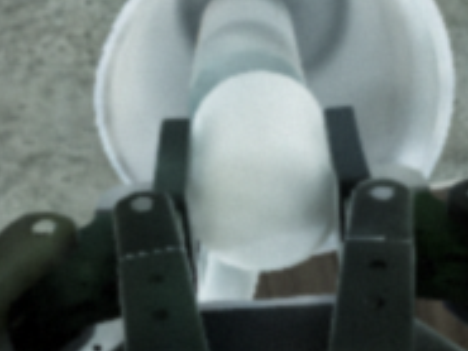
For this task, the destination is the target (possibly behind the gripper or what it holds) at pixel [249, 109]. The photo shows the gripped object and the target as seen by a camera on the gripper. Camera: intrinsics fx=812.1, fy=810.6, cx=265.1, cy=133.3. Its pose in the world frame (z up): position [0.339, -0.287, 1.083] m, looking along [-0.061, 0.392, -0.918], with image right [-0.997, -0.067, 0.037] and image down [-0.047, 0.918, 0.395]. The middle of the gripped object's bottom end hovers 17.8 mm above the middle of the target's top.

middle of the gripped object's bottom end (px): (258, 131)
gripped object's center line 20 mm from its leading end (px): (261, 168)
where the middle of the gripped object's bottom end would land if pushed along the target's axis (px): (256, 107)
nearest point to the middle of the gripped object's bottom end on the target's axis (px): (250, 133)
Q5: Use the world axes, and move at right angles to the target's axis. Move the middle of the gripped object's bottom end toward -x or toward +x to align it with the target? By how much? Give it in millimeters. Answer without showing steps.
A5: 2 mm +x
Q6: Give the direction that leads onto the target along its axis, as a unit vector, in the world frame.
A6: [0.00, 0.00, -1.00]
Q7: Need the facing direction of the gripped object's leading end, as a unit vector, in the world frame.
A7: [0.01, -0.06, -1.00]
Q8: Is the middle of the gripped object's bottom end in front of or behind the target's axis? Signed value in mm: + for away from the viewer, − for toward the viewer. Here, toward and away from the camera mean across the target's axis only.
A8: -1
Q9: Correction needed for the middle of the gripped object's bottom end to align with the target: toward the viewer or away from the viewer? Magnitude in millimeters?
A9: 1 mm away
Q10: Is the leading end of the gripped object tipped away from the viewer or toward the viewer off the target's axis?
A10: toward
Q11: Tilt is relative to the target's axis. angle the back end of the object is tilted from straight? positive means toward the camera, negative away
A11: -3°
